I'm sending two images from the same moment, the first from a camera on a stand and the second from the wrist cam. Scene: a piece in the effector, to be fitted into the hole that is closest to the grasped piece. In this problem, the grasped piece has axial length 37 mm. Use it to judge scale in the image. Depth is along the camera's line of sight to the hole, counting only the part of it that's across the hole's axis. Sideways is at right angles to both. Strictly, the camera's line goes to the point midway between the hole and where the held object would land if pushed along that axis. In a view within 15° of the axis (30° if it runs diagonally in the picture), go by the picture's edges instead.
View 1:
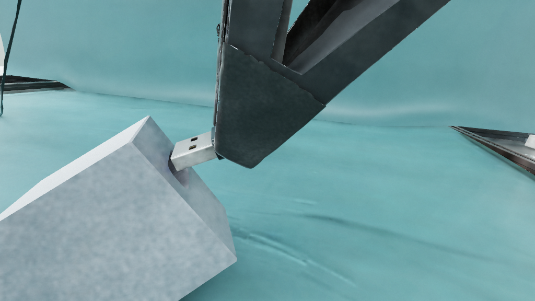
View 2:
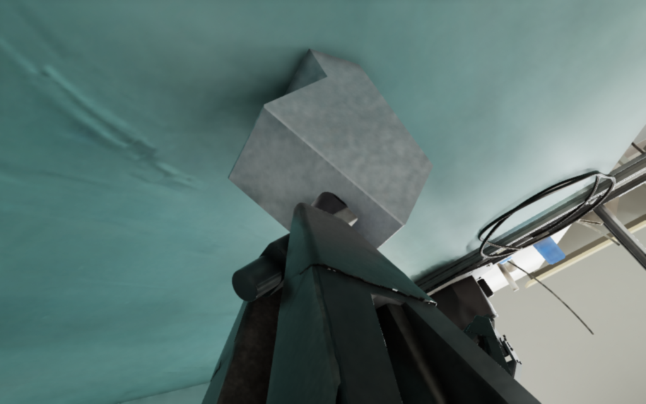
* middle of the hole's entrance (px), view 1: (179, 168)
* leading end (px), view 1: (176, 156)
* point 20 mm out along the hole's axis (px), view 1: (232, 135)
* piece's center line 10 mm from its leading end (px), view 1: (209, 145)
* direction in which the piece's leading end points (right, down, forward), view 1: [-0.94, 0.32, -0.07]
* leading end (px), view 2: (339, 226)
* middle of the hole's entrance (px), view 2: (324, 217)
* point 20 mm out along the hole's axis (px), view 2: (288, 258)
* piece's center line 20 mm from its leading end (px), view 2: (296, 253)
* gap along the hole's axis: 2.9 mm
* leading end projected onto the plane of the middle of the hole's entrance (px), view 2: (343, 221)
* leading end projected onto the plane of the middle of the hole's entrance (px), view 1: (168, 161)

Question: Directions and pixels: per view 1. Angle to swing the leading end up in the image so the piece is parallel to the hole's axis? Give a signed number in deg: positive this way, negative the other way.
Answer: -14

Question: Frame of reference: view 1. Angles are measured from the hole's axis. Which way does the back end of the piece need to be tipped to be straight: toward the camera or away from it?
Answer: The back end needs to be tipped away from the camera.

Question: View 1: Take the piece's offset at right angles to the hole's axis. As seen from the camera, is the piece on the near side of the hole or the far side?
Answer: near

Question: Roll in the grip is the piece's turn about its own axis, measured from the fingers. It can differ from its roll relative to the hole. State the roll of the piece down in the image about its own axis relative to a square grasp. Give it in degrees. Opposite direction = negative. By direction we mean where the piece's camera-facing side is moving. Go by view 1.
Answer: 1

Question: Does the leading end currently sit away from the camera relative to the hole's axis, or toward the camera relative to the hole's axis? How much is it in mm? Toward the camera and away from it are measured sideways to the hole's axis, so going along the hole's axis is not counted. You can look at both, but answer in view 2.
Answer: toward, 3.4 mm
